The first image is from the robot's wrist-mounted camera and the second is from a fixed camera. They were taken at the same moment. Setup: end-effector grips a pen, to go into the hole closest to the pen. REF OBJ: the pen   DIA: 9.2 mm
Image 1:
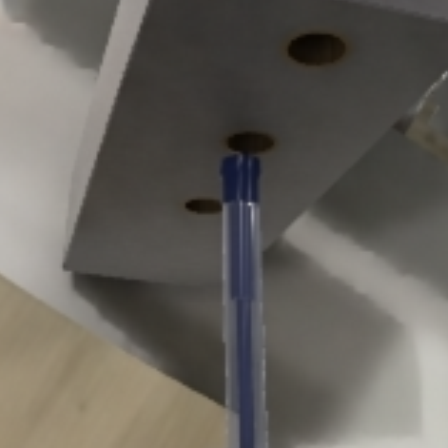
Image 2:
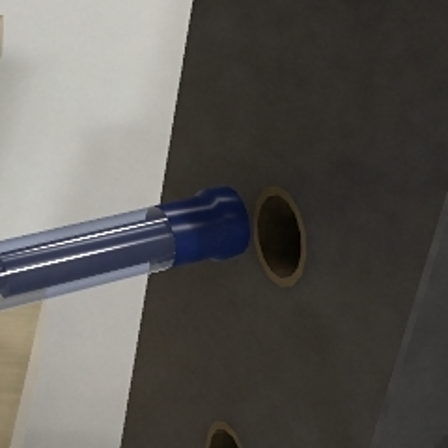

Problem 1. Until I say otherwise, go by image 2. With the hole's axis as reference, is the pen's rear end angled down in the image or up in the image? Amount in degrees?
5 deg down
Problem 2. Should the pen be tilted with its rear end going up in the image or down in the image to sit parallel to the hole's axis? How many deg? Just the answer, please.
5 deg up
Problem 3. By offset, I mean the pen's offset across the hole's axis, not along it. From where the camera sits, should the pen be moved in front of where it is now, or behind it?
in front
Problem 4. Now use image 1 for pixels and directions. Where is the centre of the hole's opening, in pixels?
(249, 143)
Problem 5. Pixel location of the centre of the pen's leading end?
(240, 161)
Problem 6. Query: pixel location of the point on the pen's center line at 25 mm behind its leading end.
(242, 276)
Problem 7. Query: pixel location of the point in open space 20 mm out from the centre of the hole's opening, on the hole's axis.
(249, 228)
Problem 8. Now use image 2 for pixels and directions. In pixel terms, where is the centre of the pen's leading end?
(231, 220)
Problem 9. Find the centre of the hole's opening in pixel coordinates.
(278, 236)
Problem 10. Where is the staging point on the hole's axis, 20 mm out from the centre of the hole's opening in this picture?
(133, 259)
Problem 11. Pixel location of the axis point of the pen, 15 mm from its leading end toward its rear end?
(122, 246)
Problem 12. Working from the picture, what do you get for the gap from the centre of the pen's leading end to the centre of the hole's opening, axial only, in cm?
0.57
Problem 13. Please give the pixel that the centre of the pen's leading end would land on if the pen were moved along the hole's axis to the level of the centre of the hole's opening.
(271, 214)
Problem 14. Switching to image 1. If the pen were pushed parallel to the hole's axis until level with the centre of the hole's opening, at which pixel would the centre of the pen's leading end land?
(240, 138)
